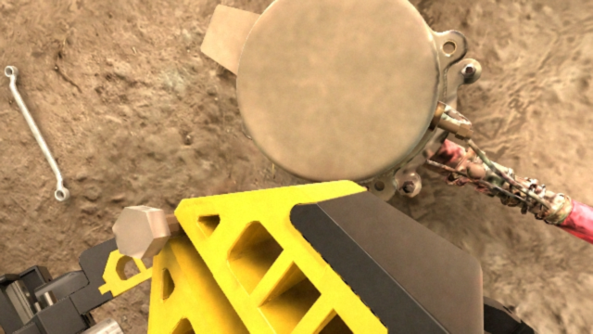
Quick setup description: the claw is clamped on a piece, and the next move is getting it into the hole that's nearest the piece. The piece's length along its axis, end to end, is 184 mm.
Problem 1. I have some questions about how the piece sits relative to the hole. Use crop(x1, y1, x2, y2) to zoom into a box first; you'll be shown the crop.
crop(320, 130, 420, 230)
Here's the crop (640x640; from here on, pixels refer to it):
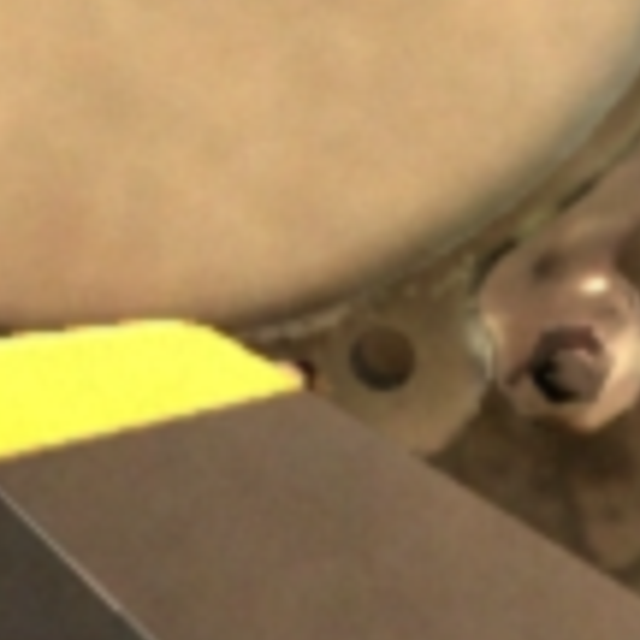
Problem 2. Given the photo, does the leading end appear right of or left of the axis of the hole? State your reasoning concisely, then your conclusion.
Leading end at (301, 390), hole at (383, 358)
Gap along the axis ≈ 3.8 mm
Pushed straight in, it lands at (306, 384)
Its miss has a component of 76.2 px left
Scale that way ≈ 11.01 px/mm
Offset = 76.2 / 11.01 = 6.9 mm
=> Left
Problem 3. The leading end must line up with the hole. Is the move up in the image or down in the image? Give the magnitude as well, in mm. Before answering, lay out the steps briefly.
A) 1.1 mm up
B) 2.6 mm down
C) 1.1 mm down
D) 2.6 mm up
Leading end at (301, 390), hole at (383, 358)
Gap along the axis ≈ 3.8 mm
Pushed straight in, it lands at (306, 384)
Its miss has a component of 28.3 px down in the image
Scale that way ≈ 10.78 px/mm
Offset = 28.3 / 10.78 = 2.6 mm
=> D
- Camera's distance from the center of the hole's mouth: 26.1 cm
